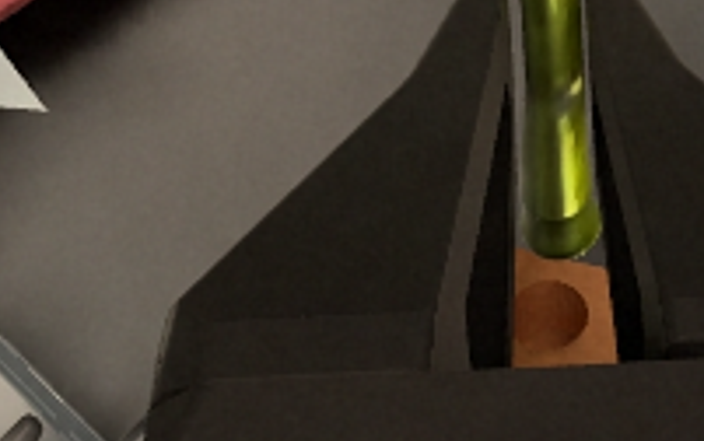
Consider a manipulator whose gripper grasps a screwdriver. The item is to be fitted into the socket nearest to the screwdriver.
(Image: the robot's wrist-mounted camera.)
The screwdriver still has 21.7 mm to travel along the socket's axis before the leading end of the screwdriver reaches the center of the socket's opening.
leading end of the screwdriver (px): (560, 233)
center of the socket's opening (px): (547, 314)
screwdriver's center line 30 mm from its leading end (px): (546, 69)
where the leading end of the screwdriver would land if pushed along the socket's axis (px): (567, 323)
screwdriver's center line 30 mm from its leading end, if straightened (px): (549, 81)
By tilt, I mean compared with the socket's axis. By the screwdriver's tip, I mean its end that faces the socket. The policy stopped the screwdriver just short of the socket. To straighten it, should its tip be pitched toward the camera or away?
Its tip should be pitched away from the camera.
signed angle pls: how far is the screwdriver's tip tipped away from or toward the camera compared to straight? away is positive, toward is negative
-4.0°
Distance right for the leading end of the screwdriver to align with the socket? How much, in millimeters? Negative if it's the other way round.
-2.8
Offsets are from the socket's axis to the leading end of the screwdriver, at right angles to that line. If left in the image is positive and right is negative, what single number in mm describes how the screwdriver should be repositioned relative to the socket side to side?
+2.8 mm
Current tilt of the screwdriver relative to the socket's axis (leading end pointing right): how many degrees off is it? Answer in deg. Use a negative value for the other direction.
+0.4
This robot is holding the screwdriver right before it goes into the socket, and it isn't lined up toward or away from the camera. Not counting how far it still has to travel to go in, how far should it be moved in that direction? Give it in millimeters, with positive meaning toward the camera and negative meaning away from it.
-1.7 mm
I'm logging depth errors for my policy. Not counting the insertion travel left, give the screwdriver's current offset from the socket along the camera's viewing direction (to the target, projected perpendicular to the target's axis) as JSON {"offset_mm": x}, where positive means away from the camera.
{"offset_mm": -1.7}
